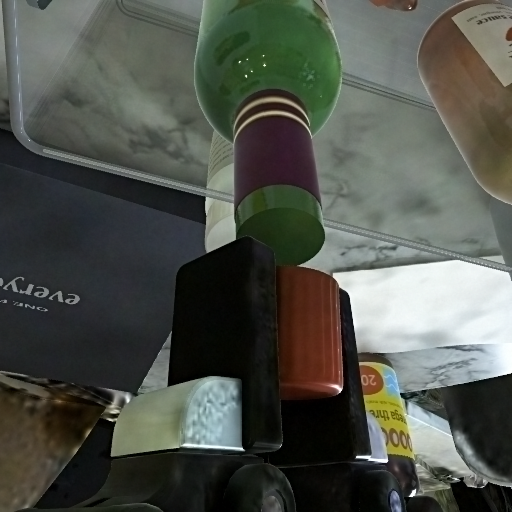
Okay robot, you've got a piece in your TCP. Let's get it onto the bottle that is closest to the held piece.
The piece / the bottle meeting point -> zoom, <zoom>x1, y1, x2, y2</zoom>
<zoom>140, 120, 440, 420</zoom>
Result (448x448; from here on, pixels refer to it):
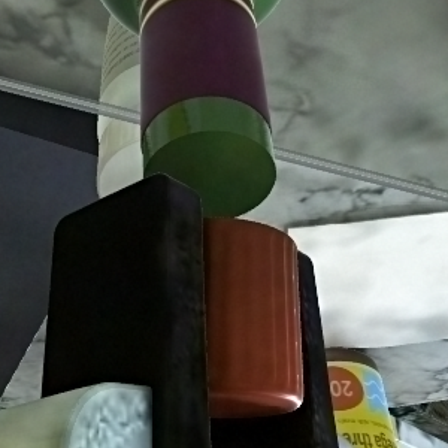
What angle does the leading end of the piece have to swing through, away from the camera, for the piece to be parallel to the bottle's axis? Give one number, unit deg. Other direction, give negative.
+16
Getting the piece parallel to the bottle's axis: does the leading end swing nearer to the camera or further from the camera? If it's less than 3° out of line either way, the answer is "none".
further
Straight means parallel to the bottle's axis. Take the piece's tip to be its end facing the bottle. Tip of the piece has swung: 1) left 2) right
2
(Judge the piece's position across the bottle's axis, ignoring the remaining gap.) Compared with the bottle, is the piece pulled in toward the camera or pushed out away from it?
Pushed out
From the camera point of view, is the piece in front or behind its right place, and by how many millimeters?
Behind, 1.5 mm
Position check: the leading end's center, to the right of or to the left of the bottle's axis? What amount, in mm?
0.3 mm left
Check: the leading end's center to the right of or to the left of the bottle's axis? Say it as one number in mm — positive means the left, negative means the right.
+0.3
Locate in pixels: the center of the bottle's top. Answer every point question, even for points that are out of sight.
(209, 180)
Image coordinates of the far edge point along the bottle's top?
(212, 223)
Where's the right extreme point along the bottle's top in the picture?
(277, 175)
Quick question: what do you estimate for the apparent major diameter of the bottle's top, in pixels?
134
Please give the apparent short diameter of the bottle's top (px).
91
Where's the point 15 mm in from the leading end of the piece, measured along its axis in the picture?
(211, 354)
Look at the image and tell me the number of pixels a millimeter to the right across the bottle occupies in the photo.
6.5
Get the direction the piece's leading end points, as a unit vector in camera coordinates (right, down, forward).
[0.04, -0.90, 0.43]
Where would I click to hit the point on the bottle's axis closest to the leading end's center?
(214, 243)
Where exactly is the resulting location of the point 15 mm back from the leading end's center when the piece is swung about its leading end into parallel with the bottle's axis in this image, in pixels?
(219, 342)
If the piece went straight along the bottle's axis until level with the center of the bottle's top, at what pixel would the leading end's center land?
(208, 186)
